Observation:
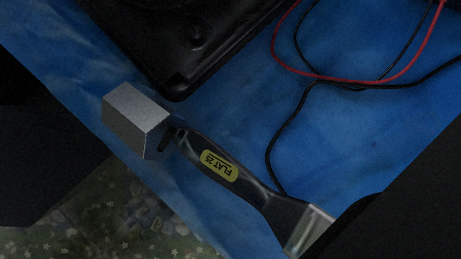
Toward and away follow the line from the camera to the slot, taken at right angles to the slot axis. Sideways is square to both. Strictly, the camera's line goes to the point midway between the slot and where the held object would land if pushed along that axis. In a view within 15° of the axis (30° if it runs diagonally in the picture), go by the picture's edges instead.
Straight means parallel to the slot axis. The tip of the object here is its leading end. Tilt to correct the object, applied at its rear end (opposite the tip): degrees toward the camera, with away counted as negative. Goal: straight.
-14.9°

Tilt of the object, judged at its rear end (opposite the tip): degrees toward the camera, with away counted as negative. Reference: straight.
14.9°

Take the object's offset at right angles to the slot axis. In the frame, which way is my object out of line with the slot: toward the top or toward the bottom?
top

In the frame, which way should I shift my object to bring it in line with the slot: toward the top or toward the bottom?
bottom
